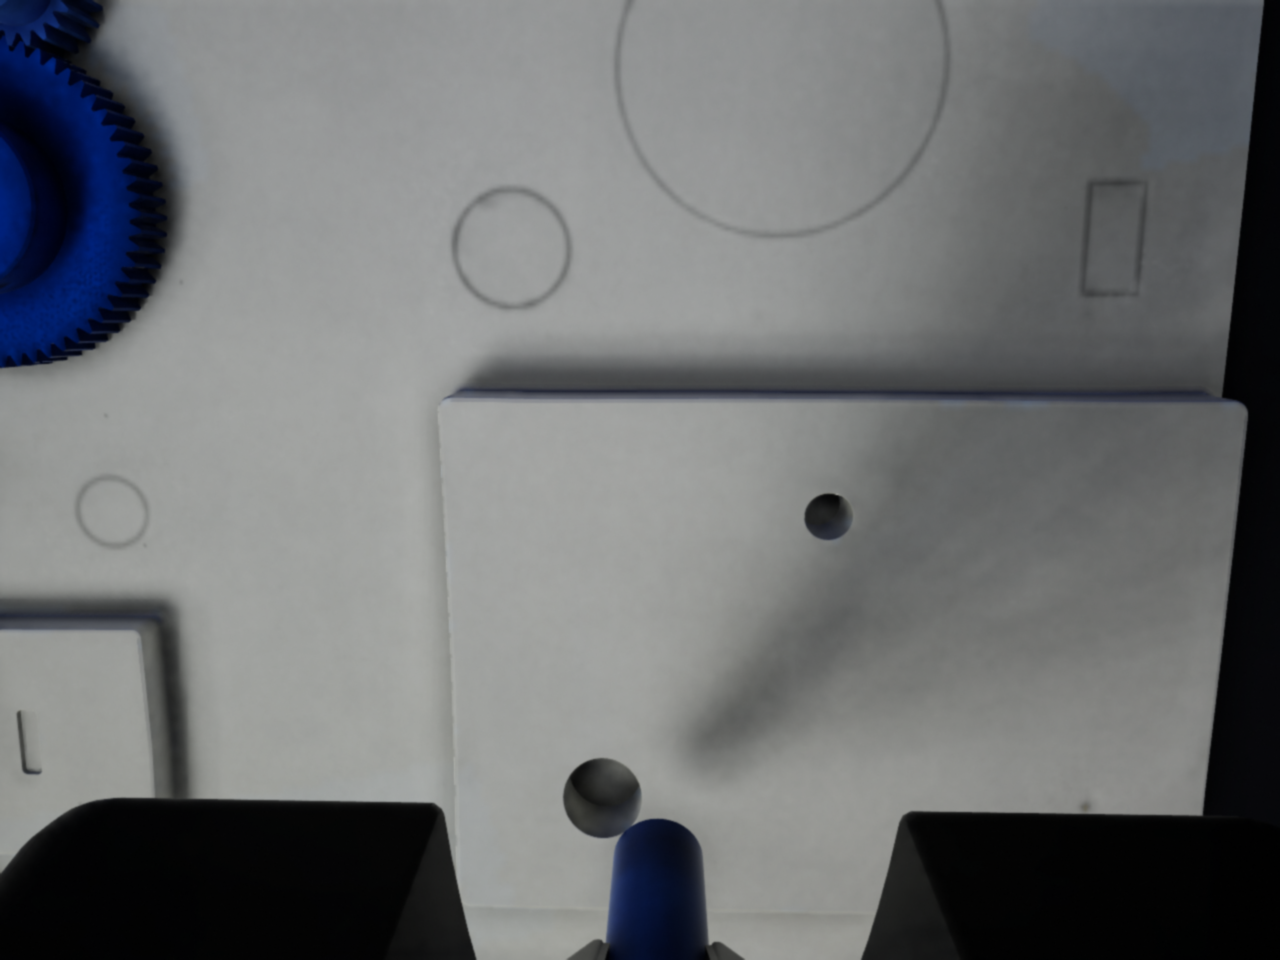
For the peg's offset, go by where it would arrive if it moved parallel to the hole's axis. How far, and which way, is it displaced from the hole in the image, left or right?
12 mm right
